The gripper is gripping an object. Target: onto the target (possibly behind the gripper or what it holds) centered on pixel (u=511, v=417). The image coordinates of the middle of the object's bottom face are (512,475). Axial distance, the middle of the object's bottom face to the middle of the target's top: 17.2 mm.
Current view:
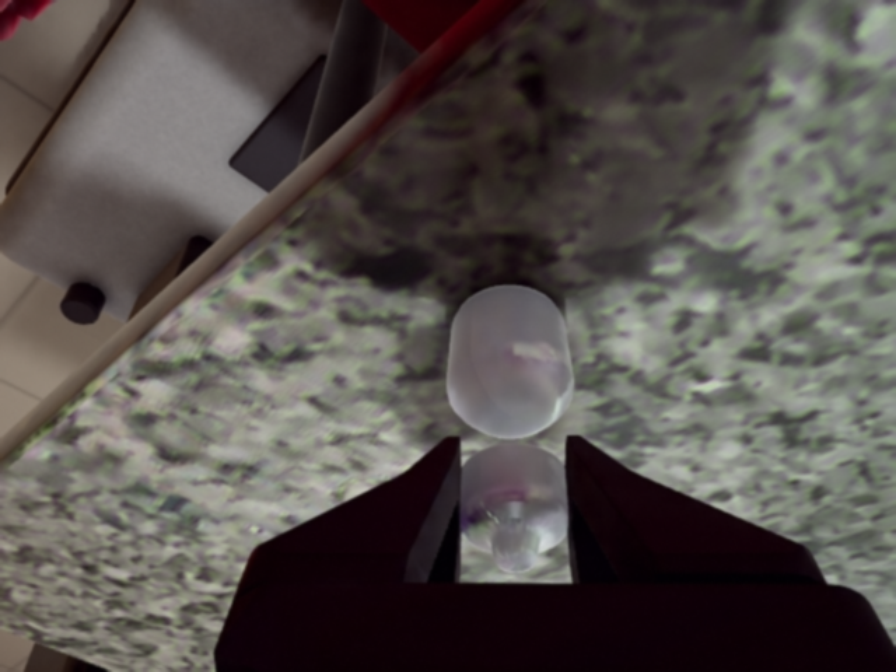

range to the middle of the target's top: 19.3 cm
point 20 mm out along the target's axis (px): (513,491)

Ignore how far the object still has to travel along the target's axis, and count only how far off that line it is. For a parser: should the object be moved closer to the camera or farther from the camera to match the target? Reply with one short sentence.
It should be moved farther from the camera.

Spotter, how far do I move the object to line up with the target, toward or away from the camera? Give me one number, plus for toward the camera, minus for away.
-1.7 mm
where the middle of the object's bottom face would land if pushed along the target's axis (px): (510,412)
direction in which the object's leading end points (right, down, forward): [0.03, -0.69, 0.72]
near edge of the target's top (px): (510,392)

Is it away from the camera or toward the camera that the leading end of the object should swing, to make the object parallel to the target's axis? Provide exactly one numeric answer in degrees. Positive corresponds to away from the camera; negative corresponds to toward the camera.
-0.9
